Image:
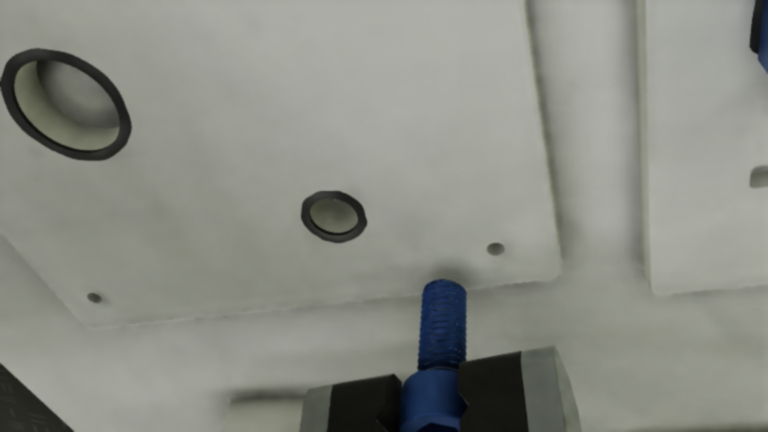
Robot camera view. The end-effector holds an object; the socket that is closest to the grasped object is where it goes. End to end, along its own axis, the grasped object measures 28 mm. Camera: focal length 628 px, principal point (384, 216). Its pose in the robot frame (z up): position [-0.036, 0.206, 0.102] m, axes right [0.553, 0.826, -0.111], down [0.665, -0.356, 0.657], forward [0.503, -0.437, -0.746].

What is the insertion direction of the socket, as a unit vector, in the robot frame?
[0.00, 0.00, -1.00]
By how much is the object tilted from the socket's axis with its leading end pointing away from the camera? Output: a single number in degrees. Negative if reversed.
-4
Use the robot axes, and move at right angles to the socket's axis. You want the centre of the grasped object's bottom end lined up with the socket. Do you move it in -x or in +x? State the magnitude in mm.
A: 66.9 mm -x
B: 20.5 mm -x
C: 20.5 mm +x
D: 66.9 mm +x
B
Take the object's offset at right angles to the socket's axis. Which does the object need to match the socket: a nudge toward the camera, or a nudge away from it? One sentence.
It needs a nudge toward the camera.
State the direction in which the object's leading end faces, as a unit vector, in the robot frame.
[-0.06, 0.02, -1.00]
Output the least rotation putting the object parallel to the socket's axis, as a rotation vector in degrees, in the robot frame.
[-1, -4, 0]
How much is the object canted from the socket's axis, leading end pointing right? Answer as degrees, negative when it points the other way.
-1
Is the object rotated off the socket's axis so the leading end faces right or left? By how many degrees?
1 deg left
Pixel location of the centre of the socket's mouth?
(333, 217)
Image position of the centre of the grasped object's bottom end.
(444, 291)
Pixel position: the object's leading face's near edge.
(448, 277)
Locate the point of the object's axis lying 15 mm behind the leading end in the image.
(441, 361)
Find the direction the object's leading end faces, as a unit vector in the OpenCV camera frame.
[0.10, -0.70, 0.70]
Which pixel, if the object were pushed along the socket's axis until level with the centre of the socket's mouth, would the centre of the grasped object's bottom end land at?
(445, 265)
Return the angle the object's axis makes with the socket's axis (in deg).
4
